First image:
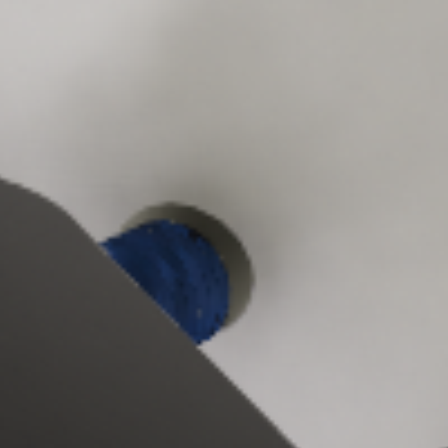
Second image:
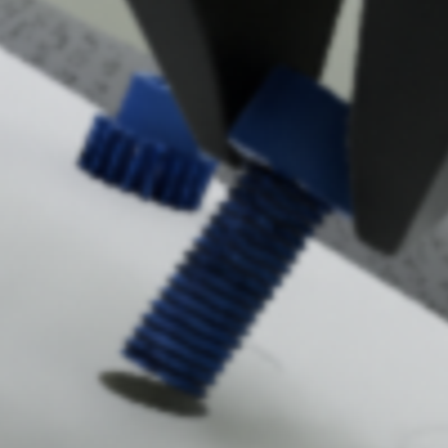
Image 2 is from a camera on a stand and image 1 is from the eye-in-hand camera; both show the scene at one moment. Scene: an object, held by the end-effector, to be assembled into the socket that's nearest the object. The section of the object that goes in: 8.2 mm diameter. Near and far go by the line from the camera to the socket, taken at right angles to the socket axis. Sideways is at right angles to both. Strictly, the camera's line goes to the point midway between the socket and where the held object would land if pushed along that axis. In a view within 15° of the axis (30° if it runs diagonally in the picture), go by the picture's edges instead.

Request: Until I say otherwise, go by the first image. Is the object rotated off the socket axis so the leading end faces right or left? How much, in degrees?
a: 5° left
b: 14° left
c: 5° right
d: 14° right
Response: d
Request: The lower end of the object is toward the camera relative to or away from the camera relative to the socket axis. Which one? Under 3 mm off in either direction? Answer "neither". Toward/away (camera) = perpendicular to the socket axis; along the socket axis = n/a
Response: neither
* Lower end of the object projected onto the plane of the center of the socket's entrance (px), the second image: (154, 392)
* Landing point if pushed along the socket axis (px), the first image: (181, 271)
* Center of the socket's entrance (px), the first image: (182, 270)
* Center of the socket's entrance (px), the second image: (155, 393)
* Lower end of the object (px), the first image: (171, 284)
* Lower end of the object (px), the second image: (161, 375)
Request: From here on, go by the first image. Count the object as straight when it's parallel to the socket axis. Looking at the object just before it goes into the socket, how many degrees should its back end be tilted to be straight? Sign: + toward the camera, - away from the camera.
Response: -7°
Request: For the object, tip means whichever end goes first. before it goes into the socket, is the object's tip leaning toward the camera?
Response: no
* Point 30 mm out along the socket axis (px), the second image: (284, 67)
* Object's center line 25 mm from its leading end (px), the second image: (325, 134)
